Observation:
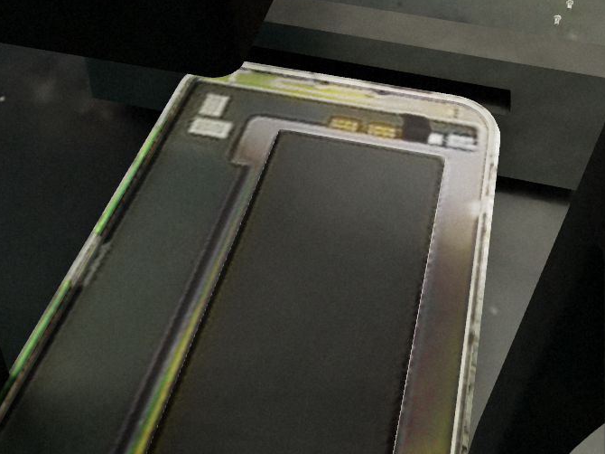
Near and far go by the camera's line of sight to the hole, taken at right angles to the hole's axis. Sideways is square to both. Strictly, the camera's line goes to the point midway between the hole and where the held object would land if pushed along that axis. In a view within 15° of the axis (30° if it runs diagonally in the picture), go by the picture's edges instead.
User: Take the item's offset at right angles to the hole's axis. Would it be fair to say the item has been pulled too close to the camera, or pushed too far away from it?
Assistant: pulled
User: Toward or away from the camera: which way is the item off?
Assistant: Toward the camera
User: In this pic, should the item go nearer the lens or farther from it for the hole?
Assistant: Farther
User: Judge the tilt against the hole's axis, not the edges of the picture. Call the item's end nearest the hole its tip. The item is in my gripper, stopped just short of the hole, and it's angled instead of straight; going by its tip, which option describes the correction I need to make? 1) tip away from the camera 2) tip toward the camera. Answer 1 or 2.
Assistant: 1
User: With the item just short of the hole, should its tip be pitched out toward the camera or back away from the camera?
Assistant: Back away from the camera
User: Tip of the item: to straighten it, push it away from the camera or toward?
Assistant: Away
